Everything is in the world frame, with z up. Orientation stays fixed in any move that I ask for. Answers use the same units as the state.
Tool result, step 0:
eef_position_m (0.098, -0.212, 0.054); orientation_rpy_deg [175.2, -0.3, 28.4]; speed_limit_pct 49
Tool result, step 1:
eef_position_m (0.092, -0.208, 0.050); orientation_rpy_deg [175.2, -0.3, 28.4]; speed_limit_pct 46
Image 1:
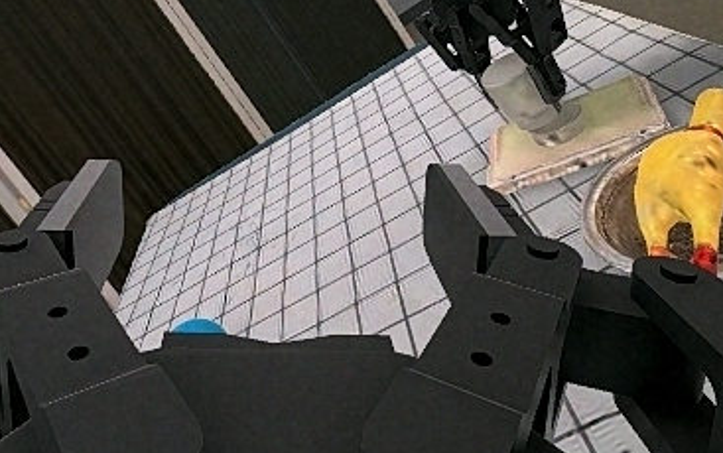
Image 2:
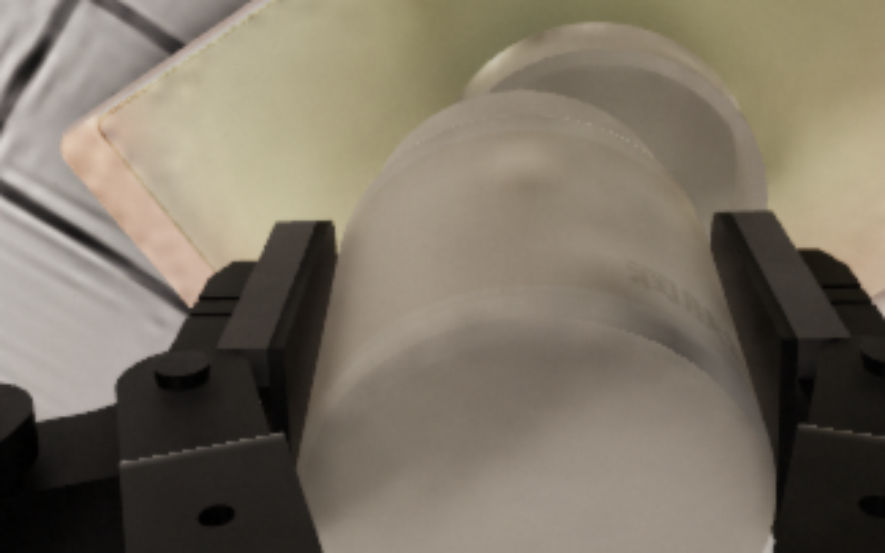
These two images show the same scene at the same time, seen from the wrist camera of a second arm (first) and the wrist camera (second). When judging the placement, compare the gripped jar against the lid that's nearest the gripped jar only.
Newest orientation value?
[175.2, -0.3, 28.4]

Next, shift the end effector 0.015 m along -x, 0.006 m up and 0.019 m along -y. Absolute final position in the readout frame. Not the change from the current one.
(0.077, -0.227, 0.056)
